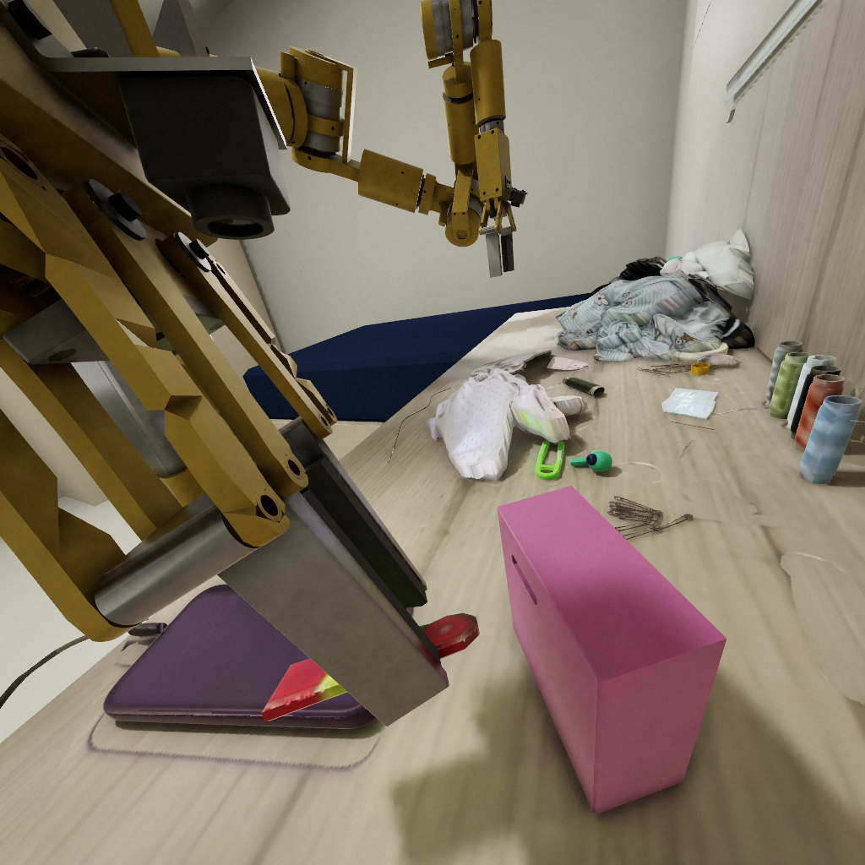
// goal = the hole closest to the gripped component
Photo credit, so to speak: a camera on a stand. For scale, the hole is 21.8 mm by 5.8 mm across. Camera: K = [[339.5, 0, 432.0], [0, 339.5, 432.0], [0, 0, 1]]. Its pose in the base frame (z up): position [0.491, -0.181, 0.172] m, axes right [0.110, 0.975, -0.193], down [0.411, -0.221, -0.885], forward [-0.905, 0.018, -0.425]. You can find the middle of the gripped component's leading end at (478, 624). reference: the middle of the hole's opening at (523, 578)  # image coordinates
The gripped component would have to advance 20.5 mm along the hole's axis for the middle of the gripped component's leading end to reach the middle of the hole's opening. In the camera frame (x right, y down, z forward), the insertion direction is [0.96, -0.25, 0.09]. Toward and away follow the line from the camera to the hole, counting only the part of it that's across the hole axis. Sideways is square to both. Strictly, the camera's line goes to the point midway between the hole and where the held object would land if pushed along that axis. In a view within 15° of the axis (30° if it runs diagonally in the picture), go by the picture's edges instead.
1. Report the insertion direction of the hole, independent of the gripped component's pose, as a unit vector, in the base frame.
[-0.08, 1.00, 0.00]
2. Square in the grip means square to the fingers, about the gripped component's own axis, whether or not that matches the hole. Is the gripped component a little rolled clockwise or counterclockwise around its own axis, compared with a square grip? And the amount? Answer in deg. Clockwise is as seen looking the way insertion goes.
Counterclockwise, 20°
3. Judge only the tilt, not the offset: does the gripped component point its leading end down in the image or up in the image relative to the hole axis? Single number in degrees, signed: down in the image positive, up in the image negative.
-1
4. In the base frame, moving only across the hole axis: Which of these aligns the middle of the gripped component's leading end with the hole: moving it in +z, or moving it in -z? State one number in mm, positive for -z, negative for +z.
-7.0
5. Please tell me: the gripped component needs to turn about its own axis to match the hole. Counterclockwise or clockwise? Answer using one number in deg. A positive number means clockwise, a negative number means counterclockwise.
30
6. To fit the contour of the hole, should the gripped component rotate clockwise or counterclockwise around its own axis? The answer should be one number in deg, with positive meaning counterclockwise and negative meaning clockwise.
-30
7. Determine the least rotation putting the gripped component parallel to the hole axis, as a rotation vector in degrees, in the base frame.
[0, 0, -1]
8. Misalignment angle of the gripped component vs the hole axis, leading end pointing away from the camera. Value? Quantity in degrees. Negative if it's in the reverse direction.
0
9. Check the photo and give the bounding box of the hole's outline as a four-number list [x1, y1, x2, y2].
[512, 554, 536, 605]
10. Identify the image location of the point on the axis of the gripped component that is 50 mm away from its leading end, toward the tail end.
(340, 670)
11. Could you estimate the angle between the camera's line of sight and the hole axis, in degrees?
78°
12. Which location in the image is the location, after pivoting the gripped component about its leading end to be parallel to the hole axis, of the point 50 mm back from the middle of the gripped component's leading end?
(339, 668)
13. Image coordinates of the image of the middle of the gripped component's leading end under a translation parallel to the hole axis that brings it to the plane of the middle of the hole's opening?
(533, 607)
